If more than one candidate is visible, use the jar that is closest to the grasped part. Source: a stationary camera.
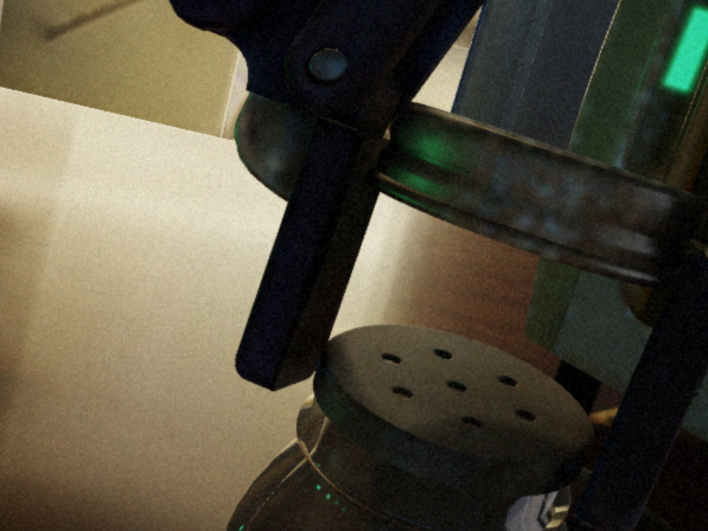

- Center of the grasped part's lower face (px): (516, 231)
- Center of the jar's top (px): (458, 385)
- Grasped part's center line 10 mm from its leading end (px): (543, 162)
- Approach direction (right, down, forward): [-0.21, 0.88, 0.42]
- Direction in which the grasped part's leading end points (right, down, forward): [-0.30, 0.92, 0.26]
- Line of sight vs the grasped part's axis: 85°
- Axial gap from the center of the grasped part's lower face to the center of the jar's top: 23.7 mm
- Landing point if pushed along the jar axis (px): (466, 382)
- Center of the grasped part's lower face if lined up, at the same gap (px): (508, 233)
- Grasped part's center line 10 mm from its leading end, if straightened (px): (539, 162)
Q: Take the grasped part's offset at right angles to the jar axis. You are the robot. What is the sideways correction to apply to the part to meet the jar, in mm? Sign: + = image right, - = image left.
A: -0.9 mm
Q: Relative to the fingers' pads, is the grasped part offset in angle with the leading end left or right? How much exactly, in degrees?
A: 0°
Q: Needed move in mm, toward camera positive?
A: 2.3 mm
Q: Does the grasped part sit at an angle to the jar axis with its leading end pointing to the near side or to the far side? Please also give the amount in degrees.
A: 11° to the near side
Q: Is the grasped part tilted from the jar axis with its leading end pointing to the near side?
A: Yes
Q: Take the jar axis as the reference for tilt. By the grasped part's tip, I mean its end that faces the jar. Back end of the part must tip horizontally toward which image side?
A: Left
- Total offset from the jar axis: 2.5 mm
